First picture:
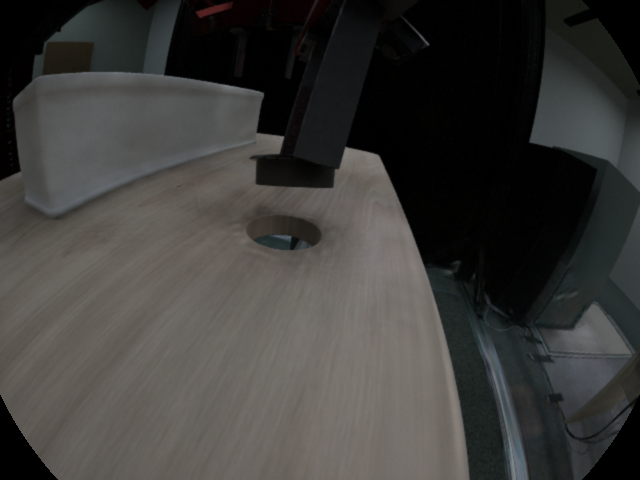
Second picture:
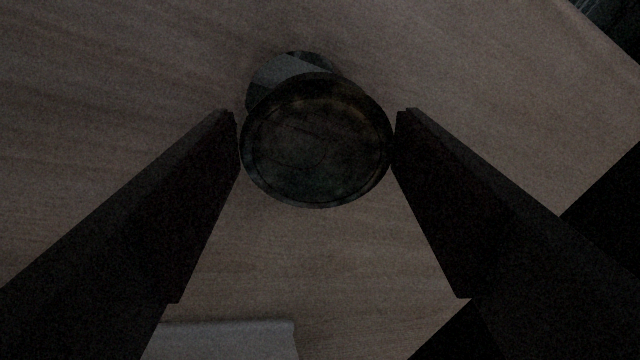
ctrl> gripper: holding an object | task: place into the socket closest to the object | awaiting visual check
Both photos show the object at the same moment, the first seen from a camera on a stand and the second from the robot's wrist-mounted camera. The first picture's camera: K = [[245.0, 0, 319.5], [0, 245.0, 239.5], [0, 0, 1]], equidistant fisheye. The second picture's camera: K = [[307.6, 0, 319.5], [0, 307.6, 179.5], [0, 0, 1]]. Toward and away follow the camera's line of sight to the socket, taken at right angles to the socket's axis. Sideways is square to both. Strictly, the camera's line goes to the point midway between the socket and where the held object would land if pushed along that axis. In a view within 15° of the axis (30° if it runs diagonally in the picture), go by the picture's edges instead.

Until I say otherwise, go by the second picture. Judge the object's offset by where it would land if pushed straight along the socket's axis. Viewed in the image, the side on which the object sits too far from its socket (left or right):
Right
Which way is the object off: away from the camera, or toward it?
toward
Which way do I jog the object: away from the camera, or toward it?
away
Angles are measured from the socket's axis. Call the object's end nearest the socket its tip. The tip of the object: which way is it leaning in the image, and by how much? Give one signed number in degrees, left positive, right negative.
-14°
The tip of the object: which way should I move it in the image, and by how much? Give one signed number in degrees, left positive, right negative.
14°
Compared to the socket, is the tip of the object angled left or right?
Right.
